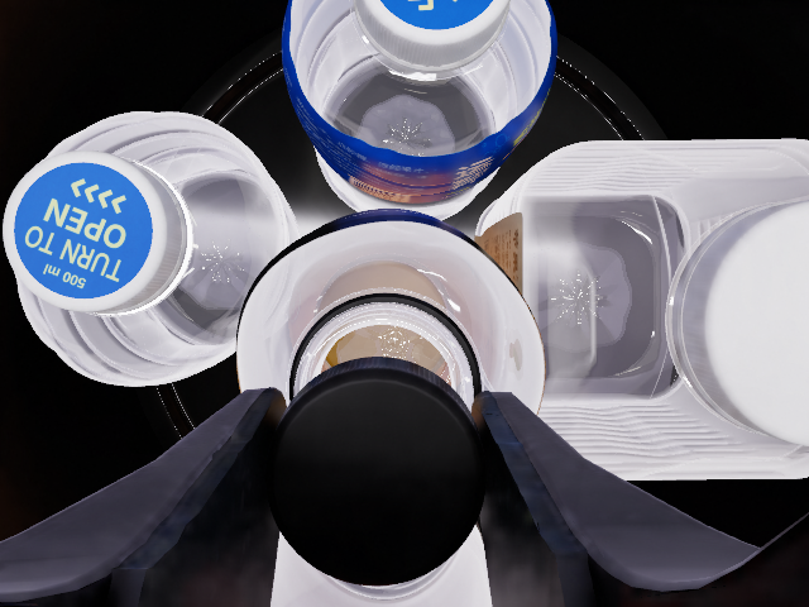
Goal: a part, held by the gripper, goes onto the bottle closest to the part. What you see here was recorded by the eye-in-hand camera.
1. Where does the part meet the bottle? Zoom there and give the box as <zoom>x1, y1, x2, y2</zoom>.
<zoom>60, 107, 560, 607</zoom>
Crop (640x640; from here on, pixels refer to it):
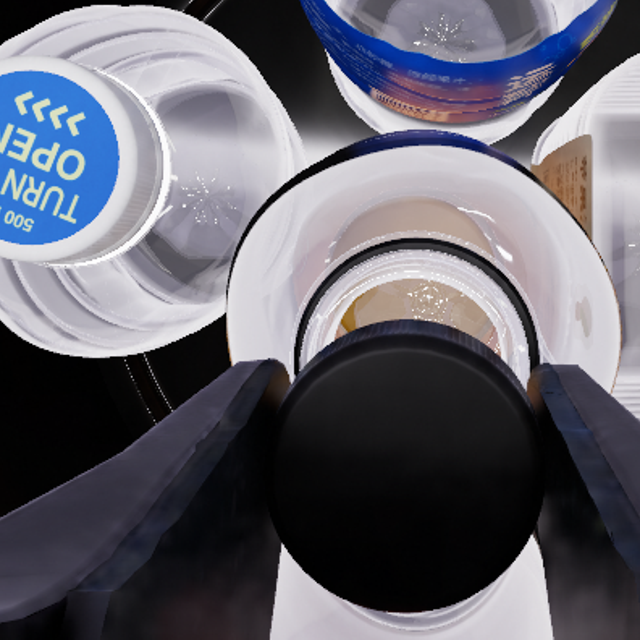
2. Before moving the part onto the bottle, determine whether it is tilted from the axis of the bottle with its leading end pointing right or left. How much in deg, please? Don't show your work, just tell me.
0°
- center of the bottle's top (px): (413, 372)
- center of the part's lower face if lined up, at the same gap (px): (412, 376)
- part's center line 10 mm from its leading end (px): (404, 473)
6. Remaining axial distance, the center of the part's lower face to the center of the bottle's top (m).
Unclear from nearly end-on: about 0.0010 to 0.0170 m. A look from the side would help.
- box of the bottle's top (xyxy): [306, 264, 521, 479]
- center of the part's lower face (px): (407, 451)
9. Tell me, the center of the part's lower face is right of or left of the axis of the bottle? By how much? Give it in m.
0.0006 m left
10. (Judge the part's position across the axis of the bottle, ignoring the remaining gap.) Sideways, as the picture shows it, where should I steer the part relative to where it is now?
Further right
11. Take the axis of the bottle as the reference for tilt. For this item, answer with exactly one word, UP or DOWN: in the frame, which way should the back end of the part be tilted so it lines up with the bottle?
UP
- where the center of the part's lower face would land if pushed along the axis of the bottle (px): (408, 445)
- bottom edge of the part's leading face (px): (407, 583)
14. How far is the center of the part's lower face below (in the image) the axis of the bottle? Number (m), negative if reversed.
0.0085
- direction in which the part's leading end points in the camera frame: [0.00, -0.07, 1.00]
